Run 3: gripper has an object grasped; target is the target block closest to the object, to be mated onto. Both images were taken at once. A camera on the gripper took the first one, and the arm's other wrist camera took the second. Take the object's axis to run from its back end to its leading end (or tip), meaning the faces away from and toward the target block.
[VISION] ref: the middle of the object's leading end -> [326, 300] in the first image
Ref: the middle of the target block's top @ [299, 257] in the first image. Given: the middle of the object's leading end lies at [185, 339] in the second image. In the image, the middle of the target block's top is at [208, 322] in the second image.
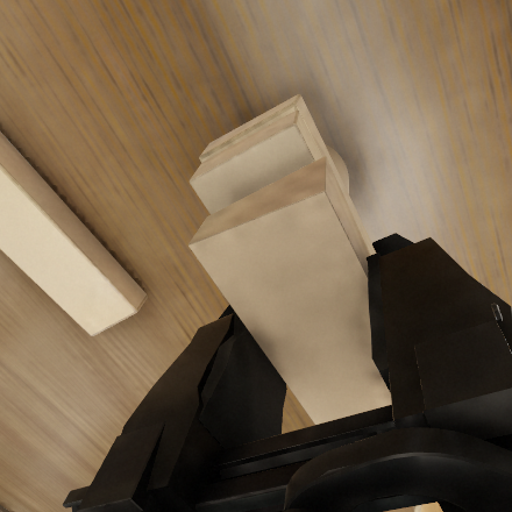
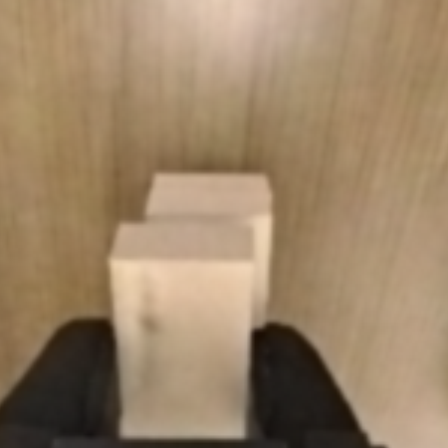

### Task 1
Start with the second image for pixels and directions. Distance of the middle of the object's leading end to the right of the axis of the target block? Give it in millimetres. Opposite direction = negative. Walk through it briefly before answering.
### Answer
Leading end at [185, 339], target block at [208, 322]
Gap along the axis ≈ 15.6 mm
Pushed straight on, it lands at [187, 302]
Its miss has a component of 21.4 px left
Scale that way ≈ 3.92 px/mm
Offset = 21.4 / 3.92 = 5.5 mm
=> -5.5

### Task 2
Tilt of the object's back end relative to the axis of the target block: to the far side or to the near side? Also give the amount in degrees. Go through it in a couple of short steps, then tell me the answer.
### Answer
Leading end at [185, 339]
10 mm back along its center line: [184, 366]
If it were straight, that would be at [184, 366]
The difference has a component of 0.3 px to the far side
At about 3.53 px/mm, that's 0.3 / 3.53 = 0.1 mm
Its back end leans asin(0.1 / 10) = 1° that way, so its leading end points to the near side
=> 1° to the far side

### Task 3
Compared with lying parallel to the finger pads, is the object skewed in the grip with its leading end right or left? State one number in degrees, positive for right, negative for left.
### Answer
0

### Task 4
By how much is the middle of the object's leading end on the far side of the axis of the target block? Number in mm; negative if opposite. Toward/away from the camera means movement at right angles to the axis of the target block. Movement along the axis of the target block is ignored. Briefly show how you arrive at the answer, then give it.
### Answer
The second image: leading end at [185, 339], target block at [208, 322]
The first image: leading end at [326, 300], target block at [299, 257]
Let g be the gap along the axis, d the offset away from the second image's camera, and s the offset to the right in the second image
s ≈ -5.5 mm
In the second image it looks 4.0 mm out along the axis: 0.58 g + 0.81 d + 0.02 s = 4.0
In the first image it looks 8.8 mm out along the axis: 0.47 g - 0.72 d + 0.51 s = 8.8
Solving: g = 15.5 mm, d = -6.0 mm
=> -6.0

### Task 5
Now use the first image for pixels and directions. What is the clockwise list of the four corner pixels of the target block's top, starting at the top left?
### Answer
[185, 181], [294, 117], [397, 323], [303, 356]

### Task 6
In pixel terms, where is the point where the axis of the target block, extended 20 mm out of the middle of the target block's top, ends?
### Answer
[292, 299]

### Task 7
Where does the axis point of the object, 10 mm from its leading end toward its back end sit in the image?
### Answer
[324, 325]

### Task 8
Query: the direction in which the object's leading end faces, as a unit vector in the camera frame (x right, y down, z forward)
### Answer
[0.11, -0.58, 0.81]

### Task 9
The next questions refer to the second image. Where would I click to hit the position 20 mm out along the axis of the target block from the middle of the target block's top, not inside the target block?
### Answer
[208, 371]

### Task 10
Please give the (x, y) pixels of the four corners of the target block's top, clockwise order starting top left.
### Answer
[143, 214], [274, 214], [261, 410], [154, 410]

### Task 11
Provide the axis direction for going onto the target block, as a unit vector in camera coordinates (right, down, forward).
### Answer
[0.00, -0.55, 0.83]

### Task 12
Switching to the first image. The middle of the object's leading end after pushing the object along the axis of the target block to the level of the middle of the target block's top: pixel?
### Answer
[327, 268]

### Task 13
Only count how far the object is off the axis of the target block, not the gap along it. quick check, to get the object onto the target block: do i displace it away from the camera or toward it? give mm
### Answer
toward the camera, 2.2 mm

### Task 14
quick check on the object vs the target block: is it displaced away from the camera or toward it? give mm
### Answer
away from the camera, 2.2 mm
